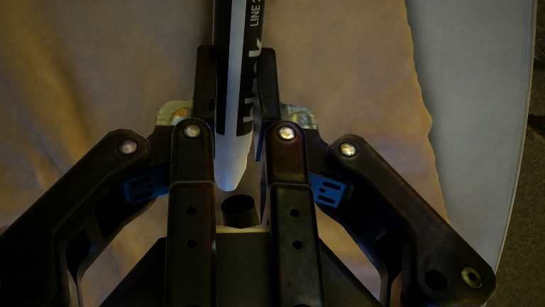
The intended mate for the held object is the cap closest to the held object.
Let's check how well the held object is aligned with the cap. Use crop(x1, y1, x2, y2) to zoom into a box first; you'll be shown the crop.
crop(140, 100, 330, 290)
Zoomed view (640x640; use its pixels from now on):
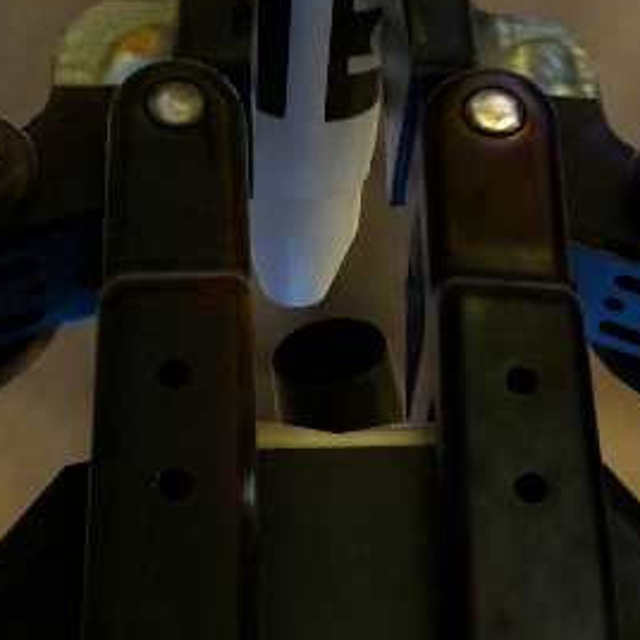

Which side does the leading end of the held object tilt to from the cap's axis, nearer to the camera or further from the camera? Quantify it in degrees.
3° further

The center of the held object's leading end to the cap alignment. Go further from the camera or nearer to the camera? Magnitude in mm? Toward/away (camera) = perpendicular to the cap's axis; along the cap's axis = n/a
6 mm further

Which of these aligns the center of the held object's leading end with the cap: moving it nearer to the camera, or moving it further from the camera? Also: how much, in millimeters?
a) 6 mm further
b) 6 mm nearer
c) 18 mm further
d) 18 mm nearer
a

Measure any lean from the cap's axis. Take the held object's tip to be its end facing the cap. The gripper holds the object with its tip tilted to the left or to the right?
The tip is tilted to the left.

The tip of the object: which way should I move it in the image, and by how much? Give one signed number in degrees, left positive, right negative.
-13°

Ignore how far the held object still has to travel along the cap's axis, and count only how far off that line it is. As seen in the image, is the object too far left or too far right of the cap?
Too far left
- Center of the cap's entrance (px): (329, 351)
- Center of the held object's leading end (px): (294, 287)
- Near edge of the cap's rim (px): (336, 384)
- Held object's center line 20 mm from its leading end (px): (304, 149)
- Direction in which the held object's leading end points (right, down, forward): [-0.11, 0.85, 0.52]
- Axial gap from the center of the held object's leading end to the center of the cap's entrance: 15 mm
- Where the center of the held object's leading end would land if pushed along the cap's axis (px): (313, 380)
